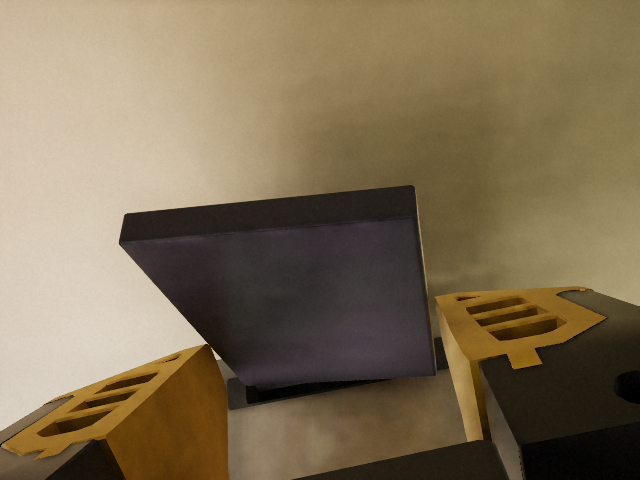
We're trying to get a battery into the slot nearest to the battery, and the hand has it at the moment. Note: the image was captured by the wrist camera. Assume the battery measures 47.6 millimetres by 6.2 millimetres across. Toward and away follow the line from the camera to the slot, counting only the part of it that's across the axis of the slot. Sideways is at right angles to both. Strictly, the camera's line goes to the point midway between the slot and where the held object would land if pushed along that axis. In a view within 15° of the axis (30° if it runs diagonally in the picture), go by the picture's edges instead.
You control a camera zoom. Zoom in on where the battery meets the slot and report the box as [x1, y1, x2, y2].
[160, 100, 540, 480]
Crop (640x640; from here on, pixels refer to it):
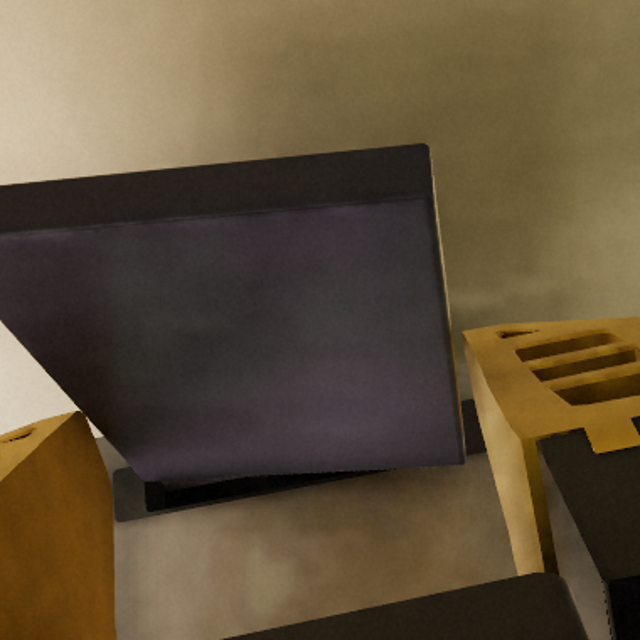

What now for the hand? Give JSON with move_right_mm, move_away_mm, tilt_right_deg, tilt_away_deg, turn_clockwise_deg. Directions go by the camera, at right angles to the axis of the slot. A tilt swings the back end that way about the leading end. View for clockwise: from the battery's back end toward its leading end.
{"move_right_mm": -0.4, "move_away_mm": 0.4, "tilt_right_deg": -1, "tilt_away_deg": 0, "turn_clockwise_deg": -8}

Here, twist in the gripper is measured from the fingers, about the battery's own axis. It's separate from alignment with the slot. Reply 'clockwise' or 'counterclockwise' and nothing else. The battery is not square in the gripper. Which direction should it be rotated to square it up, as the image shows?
counterclockwise

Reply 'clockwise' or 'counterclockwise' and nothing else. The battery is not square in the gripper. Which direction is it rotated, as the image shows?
clockwise
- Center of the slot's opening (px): (300,459)
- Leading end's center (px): (300,454)
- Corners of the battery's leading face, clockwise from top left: (145,442), (463,425), (466,466), (142,482)
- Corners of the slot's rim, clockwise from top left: (143,468), (456,406), (466,450), (146,512)
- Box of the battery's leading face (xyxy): [142, 425, 466, 482]
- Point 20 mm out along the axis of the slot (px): (274,410)
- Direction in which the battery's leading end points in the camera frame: [0.19, 0.51, 0.84]
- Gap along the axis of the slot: 3 mm
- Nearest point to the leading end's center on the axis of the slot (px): (297,453)
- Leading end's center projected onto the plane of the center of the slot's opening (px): (304,461)
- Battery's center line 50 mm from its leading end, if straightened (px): (220,299)
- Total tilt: 1°
